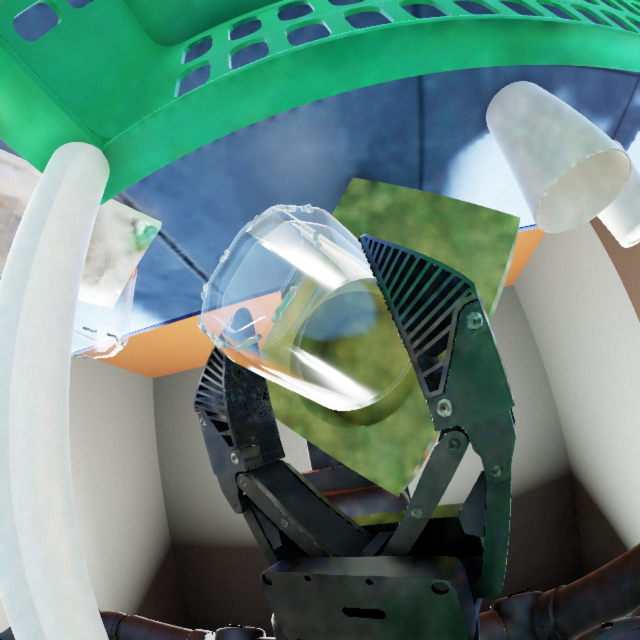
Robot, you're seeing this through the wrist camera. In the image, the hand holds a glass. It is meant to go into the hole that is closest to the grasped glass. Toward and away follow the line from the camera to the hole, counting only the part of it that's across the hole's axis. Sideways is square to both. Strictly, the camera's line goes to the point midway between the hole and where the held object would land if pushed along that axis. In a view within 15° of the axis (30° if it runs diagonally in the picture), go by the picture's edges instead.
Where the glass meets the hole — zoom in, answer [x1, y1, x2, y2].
[160, 140, 520, 500]
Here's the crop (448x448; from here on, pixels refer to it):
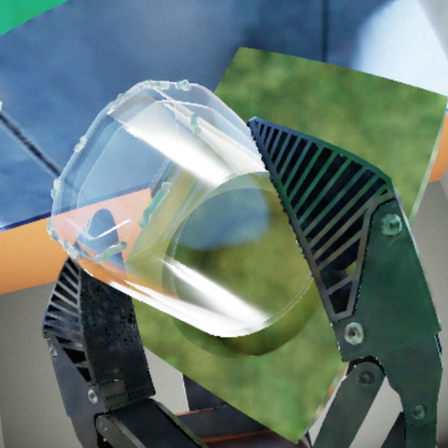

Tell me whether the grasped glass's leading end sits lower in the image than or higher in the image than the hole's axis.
Higher

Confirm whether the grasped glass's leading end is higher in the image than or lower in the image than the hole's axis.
Higher

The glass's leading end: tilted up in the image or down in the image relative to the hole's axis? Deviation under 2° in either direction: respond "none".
none

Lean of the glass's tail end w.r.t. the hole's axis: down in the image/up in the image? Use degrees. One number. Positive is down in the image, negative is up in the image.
-1

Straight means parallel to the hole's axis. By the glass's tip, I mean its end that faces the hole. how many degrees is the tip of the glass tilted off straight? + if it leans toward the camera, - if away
+15°

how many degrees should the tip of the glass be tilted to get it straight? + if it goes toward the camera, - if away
-15°
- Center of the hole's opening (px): (237, 270)
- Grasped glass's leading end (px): (239, 246)
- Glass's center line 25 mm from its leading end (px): (202, 221)
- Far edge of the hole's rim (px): (174, 231)
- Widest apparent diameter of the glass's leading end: 181 px
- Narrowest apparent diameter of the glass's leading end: 141 px
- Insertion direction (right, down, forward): [0.43, 0.28, 0.86]
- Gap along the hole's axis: 1.2 cm
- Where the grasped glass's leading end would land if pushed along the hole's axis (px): (248, 252)
